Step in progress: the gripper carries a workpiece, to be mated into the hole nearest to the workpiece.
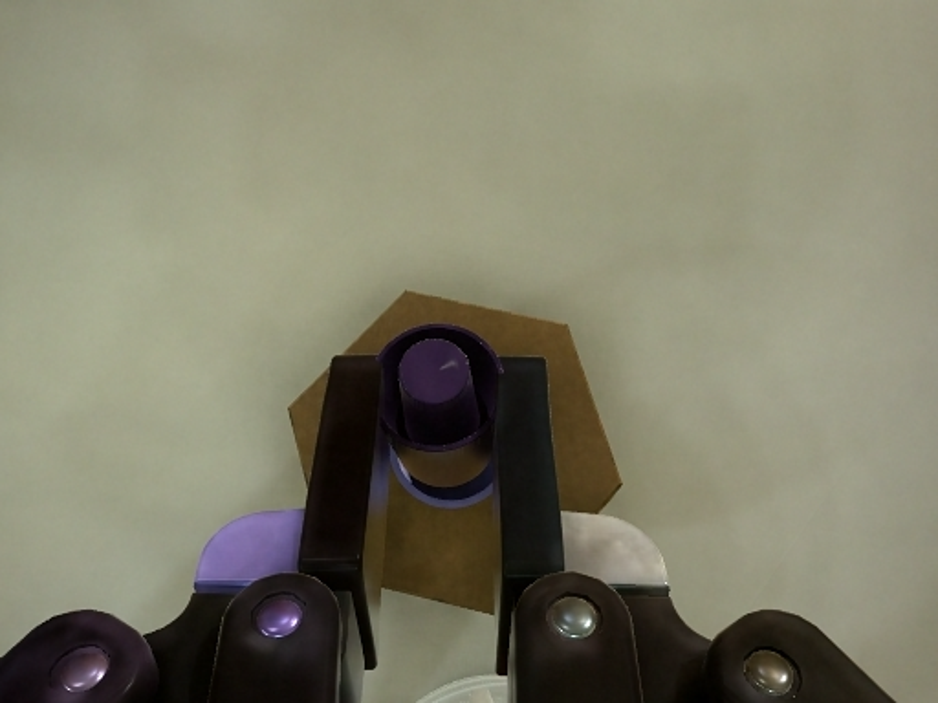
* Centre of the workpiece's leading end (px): [445, 439]
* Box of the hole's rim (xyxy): [396, 391, 506, 500]
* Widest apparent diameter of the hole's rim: 111 px
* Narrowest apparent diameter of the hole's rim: 108 px
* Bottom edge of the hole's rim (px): [451, 500]
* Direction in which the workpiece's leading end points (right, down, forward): [0.03, 0.40, 0.92]
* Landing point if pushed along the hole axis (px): [451, 455]
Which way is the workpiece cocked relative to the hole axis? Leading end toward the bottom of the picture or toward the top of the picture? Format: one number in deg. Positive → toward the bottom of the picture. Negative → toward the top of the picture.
+8
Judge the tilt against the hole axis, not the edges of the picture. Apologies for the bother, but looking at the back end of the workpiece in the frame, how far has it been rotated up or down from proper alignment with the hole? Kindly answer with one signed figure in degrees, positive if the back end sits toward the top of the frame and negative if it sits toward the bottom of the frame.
+8°
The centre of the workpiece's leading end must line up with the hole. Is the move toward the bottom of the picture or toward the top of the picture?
Up
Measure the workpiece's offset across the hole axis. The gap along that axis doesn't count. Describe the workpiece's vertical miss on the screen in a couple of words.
Too far down
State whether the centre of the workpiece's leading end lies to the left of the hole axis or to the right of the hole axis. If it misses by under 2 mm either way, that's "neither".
neither
